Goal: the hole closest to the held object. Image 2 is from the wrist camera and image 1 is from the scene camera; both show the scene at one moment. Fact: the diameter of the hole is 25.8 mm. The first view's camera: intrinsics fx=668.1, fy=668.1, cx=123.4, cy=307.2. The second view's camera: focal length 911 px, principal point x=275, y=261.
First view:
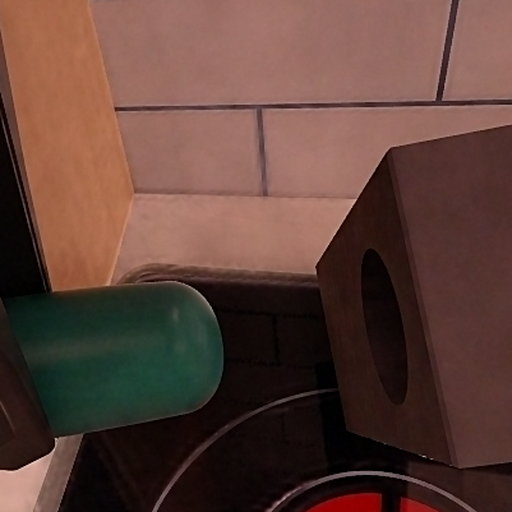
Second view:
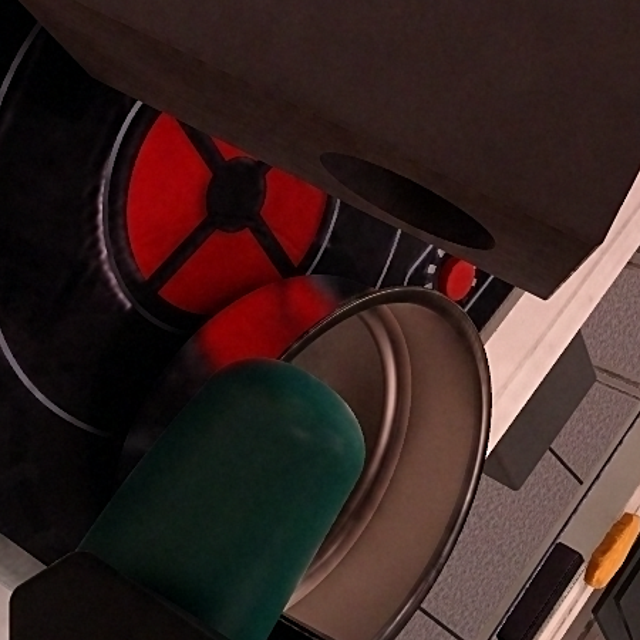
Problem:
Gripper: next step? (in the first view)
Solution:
Swing the held object's back end 3.1 degrees to the near side, pivoting on its leading end. Move the held object 0.19 cm toward the bottom of the picture. Then guide it straight in.
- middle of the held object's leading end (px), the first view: x=221, y=340
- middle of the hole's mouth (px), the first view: x=382, y=326
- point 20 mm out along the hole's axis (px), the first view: x=258, y=345
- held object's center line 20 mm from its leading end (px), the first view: x=107, y=357
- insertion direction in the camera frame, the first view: [0.98, -0.16, -0.14]
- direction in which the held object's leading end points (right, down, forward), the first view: [0.97, -0.16, -0.20]
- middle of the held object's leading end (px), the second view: x=313, y=375
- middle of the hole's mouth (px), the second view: x=405, y=202
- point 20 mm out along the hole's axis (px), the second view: x=334, y=336
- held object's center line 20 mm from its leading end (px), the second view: x=230, y=512
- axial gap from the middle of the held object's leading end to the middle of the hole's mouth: 2.58 cm
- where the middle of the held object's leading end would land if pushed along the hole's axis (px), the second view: x=407, y=200
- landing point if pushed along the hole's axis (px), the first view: x=380, y=315
